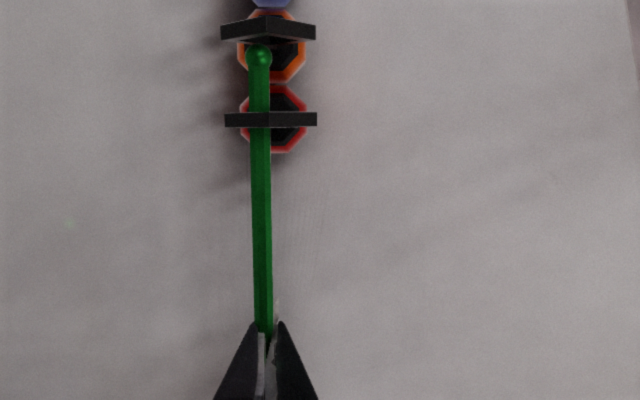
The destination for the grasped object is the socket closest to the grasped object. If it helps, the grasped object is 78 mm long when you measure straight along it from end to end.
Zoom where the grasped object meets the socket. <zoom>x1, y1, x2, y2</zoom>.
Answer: <zoom>200, 0, 430, 230</zoom>
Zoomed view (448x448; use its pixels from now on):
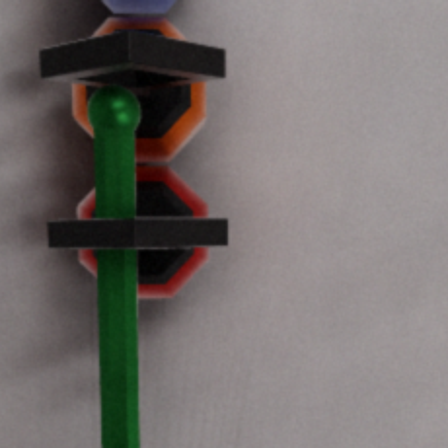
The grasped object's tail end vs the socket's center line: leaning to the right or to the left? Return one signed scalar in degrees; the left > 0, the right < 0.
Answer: +1
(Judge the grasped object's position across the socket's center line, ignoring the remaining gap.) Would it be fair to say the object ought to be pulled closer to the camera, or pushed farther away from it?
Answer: pushed
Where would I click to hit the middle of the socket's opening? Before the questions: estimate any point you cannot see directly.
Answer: (133, 78)
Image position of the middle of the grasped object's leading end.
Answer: (113, 84)
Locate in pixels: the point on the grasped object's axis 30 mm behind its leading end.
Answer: (119, 381)
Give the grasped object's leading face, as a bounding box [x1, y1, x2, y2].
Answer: [88, 80, 137, 88]
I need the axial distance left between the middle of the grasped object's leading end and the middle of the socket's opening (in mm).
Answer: 1.1 mm
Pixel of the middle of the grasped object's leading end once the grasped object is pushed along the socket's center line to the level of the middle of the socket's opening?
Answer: (112, 73)
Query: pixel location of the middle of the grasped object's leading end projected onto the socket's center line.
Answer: (134, 89)
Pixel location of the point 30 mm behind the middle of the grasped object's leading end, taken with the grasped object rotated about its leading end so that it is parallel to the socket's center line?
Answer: (123, 381)
